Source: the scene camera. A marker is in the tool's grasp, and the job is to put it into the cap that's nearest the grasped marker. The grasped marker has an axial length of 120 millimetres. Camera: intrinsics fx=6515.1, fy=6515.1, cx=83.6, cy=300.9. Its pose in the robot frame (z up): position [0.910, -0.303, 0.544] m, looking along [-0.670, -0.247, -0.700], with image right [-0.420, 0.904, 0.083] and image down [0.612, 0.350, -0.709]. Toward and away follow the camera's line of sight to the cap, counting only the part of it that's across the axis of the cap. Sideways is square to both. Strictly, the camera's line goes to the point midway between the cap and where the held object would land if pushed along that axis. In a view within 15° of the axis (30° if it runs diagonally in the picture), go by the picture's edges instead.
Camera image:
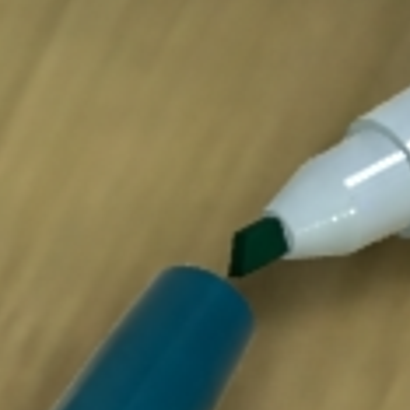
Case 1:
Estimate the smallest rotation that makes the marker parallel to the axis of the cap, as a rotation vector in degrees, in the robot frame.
[0, 0, 26]
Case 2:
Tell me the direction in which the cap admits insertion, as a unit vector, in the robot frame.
[1.00, 0.00, -0.01]
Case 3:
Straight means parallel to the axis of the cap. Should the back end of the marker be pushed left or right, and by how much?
Left, 25°
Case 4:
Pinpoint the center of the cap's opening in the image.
(201, 311)
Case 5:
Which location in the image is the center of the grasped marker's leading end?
(231, 266)
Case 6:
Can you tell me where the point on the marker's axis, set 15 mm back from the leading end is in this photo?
(326, 216)
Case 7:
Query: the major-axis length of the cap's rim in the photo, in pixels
110 px
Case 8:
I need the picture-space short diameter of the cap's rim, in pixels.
74 px
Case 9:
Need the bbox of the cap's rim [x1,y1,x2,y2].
[151, 268, 252, 354]
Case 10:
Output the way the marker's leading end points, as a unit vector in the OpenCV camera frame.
[-0.77, 0.40, -0.49]
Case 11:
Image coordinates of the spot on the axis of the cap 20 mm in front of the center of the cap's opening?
(270, 207)
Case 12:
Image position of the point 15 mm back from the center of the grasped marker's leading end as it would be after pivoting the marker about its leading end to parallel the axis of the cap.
(282, 189)
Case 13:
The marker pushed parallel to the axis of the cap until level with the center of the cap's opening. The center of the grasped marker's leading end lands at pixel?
(203, 308)
